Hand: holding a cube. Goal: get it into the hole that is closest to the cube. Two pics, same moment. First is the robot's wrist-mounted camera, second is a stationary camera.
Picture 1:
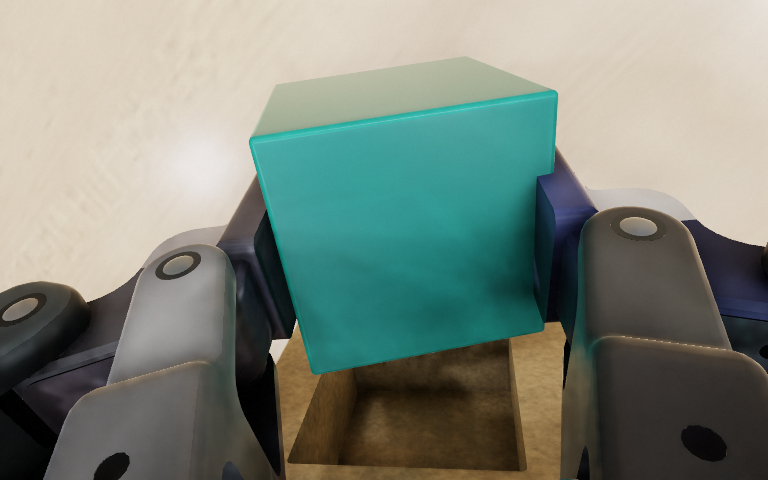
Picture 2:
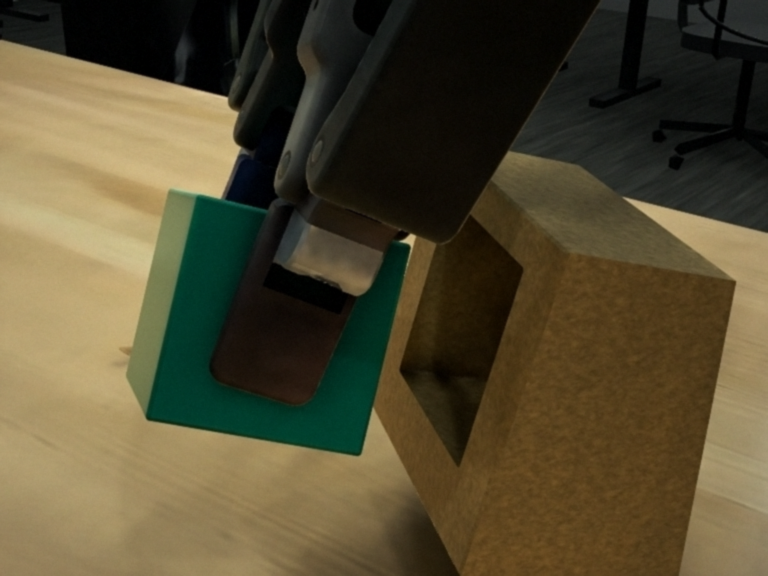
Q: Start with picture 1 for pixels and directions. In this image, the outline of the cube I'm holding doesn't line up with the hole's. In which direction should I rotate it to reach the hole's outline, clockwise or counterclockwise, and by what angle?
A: Clockwise, 16°.
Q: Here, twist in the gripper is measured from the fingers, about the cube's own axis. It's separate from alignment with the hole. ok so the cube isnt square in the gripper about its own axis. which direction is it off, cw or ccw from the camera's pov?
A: ccw
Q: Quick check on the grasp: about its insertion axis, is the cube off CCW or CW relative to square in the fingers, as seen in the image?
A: CCW
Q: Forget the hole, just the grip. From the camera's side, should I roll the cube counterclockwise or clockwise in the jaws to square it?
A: clockwise
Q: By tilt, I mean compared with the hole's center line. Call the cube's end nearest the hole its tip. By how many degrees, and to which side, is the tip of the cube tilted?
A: 2° to the left
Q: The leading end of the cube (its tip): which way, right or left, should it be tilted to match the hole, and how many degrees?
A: Right, 2°
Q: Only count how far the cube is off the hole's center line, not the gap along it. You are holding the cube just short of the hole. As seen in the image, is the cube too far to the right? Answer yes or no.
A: Yes
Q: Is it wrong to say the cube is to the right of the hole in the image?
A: No
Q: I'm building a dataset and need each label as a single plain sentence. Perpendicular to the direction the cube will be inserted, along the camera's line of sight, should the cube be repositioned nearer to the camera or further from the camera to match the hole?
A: It should be repositioned nearer to the camera.
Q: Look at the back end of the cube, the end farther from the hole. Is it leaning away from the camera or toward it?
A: Toward it
